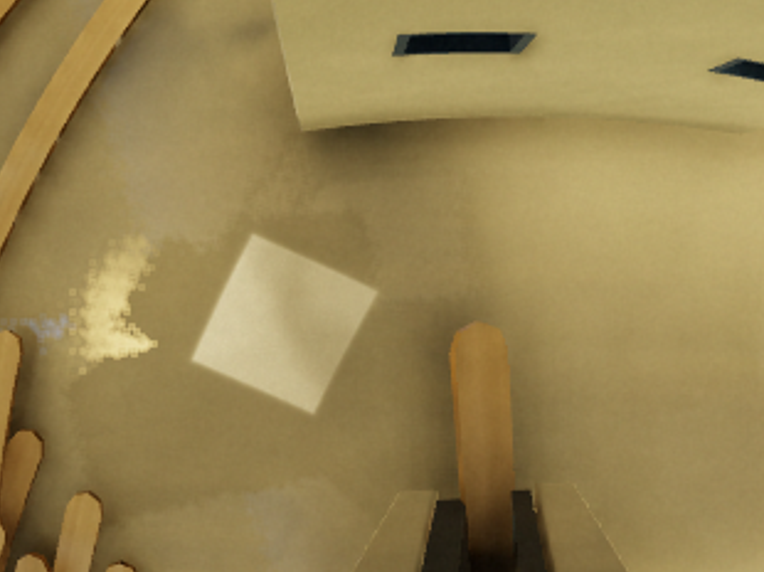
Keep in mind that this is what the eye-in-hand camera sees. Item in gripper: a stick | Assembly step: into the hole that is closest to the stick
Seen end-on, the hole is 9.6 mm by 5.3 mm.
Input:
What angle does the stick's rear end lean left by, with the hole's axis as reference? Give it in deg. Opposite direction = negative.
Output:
1
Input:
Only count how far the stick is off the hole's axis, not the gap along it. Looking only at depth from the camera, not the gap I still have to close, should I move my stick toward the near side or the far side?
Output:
Toward the near side.
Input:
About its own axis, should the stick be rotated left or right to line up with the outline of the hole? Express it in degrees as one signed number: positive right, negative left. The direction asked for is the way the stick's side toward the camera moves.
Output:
-15
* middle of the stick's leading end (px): (477, 321)
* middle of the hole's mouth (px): (462, 43)
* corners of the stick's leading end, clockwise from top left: (452, 323), (495, 319), (501, 320), (458, 323)
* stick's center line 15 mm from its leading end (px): (486, 469)
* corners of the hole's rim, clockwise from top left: (410, 35), (524, 34), (510, 51), (404, 53)
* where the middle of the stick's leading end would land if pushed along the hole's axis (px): (458, 55)
